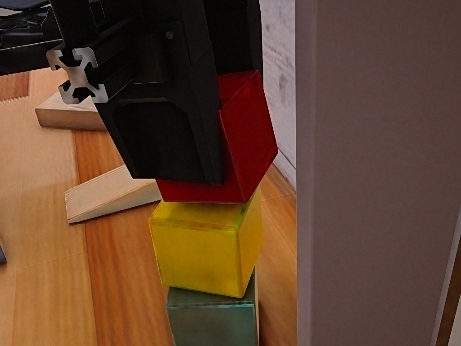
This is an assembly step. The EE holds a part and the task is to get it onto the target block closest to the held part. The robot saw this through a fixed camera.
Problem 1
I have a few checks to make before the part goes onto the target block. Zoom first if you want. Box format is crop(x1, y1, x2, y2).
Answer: crop(50, 50, 310, 310)
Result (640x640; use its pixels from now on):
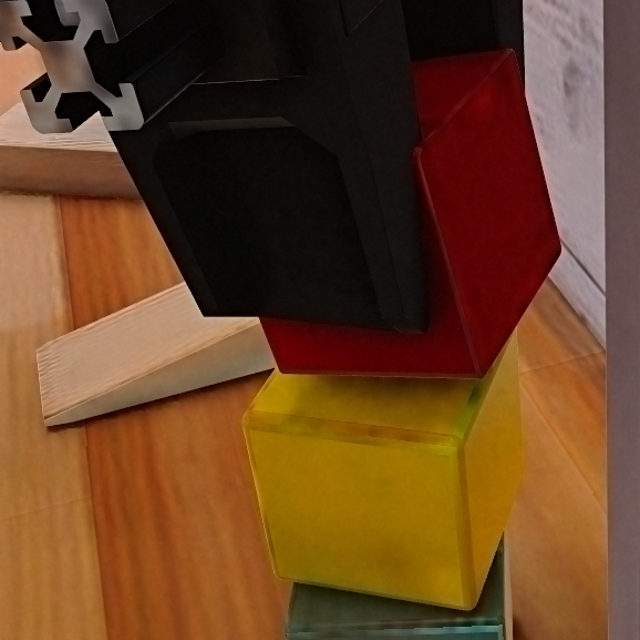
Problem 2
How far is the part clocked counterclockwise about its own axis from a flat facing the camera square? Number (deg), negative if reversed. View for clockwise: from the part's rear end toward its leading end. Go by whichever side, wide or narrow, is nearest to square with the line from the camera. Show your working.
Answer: Across its leading end, its midline runs from (334, 313) to (526, 312)
Square to the camera, that would run from (322, 346) to (530, 280)
So it's rolled about 33° clockwise
So: -33
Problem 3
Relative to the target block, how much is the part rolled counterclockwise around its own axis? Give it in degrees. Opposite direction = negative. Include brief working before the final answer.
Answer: Across its leading end, its midline runs from (334, 313) to (526, 312)
Matched to the target block, that would run from (329, 320) to (529, 305)
So it's rolled about 7° clockwise
So: -7
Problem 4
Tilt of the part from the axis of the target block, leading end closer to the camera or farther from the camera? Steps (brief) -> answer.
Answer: Leading end at (426, 313)
10 mm back along its center line: (405, 245)
If it were straight, that would be at (419, 245)
The difference has a component of 3.0 px farther from the camera
At about 4.02 px/mm, that's 3.0 / 4.02 = 0.7 mm
Its rear end leans asin(0.7 / 10) = 4° that way, so its leading end points closer to the camera
So: closer
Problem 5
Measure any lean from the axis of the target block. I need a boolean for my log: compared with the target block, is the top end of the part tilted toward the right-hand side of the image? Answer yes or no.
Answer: no
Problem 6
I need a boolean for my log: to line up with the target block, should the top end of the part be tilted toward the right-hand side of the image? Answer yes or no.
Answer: yes
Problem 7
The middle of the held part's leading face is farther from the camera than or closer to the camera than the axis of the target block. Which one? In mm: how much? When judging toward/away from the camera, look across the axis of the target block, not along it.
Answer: 0.5 mm farther
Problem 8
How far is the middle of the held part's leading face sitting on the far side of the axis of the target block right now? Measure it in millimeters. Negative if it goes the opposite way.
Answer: 0.5
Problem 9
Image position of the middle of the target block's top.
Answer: (383, 361)
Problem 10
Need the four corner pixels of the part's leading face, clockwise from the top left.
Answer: (381, 257), (564, 251), (482, 383), (280, 378)
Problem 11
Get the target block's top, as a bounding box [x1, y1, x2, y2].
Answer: [235, 292, 518, 446]
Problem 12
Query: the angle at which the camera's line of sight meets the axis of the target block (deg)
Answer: 55
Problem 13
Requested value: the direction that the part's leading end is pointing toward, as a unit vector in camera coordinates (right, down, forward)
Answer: [0.26, 0.84, 0.47]
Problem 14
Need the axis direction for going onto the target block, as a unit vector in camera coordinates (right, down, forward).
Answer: [0.08, 0.84, 0.54]
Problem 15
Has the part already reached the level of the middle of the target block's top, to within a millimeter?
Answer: no
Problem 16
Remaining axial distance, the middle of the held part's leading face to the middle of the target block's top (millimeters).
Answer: 6.4 mm
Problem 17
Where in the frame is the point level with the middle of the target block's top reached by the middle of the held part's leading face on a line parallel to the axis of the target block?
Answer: (430, 354)
